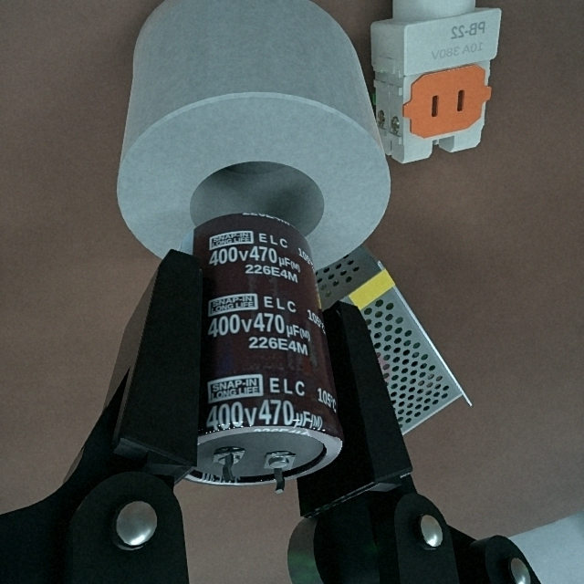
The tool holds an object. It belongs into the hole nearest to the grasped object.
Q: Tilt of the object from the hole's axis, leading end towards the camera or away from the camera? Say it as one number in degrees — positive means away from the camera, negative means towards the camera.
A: 8
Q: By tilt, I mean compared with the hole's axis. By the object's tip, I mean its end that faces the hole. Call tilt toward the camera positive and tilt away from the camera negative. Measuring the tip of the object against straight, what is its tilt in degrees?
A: -8°
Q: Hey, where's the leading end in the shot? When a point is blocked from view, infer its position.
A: [245, 261]
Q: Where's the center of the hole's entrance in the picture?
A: [257, 212]
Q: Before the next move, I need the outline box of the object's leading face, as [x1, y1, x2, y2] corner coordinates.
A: [176, 209, 311, 302]
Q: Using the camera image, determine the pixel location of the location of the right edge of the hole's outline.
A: [324, 209]
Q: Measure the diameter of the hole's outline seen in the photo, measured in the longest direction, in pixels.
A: 135 px
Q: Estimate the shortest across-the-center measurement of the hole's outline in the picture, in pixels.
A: 90 px
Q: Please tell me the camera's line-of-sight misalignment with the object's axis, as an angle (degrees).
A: 47°
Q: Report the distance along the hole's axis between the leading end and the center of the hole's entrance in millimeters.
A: 15.1 mm
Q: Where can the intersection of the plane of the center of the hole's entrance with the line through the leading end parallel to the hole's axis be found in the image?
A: [243, 212]
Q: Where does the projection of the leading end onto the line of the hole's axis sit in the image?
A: [261, 261]
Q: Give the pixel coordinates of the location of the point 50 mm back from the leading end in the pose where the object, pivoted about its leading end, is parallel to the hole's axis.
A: [254, 490]
